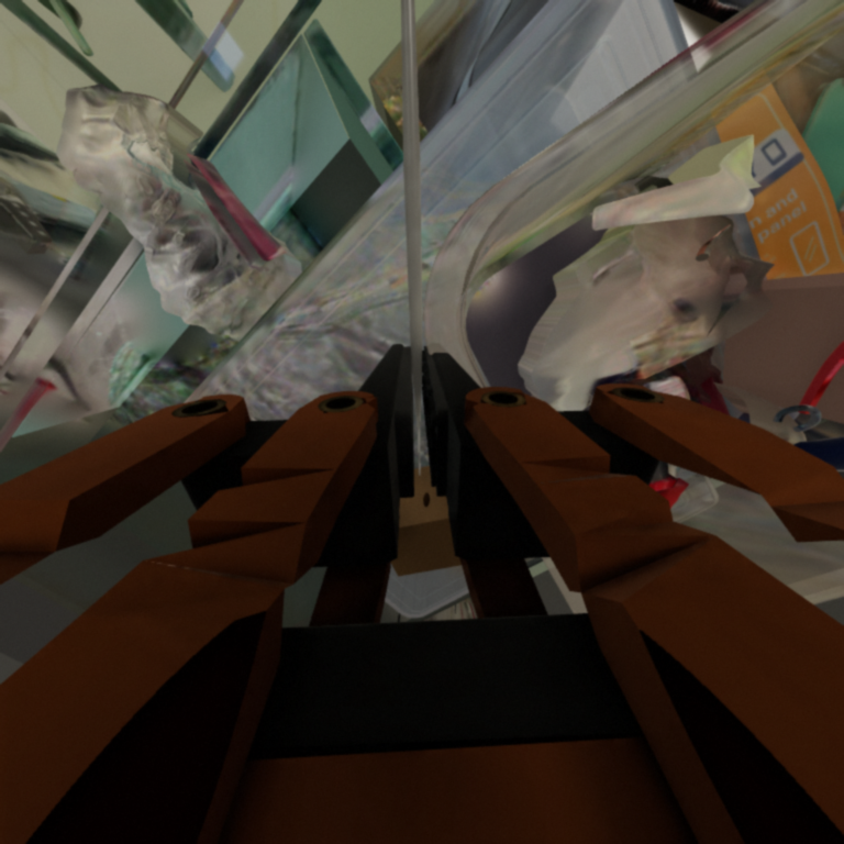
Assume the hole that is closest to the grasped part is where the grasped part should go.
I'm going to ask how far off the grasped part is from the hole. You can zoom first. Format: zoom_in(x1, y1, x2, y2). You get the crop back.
zoom_in(360, 430, 470, 540)
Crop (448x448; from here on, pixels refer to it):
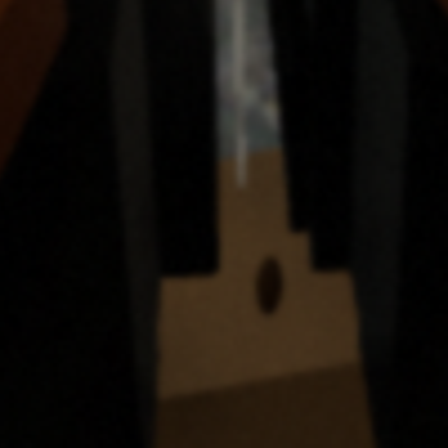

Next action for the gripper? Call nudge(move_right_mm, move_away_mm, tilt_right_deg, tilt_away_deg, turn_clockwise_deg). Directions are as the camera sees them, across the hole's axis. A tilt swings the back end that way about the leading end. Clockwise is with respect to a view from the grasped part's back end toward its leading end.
nudge(-0.5, -2.3, -12, 4, 0)
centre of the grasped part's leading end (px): (241,190)
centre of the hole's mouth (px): (269,285)
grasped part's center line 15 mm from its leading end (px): (239,98)
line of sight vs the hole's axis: 41 degrees

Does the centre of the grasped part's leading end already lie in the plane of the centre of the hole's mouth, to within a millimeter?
no
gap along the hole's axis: 15.2 mm
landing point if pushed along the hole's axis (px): (268,271)
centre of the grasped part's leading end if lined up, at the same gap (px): (242,204)
